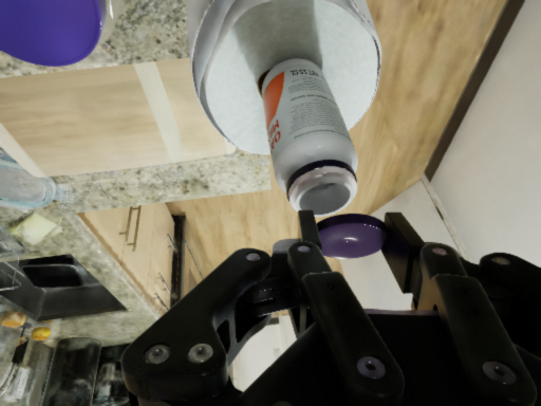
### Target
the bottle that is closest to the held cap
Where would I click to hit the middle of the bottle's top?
(324, 200)
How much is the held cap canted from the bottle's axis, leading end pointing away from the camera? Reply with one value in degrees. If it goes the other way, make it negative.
0
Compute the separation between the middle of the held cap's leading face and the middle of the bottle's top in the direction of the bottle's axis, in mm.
23.2 mm
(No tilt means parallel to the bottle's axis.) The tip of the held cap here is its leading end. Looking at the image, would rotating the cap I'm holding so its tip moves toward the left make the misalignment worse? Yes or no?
No
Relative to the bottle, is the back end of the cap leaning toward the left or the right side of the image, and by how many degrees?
Toward the left side, 10 degrees
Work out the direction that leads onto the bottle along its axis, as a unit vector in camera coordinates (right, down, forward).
[-0.12, -0.79, 0.61]
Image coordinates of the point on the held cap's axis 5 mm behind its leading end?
(348, 242)
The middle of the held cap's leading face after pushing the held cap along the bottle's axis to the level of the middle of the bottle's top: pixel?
(336, 197)
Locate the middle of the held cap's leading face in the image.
(347, 233)
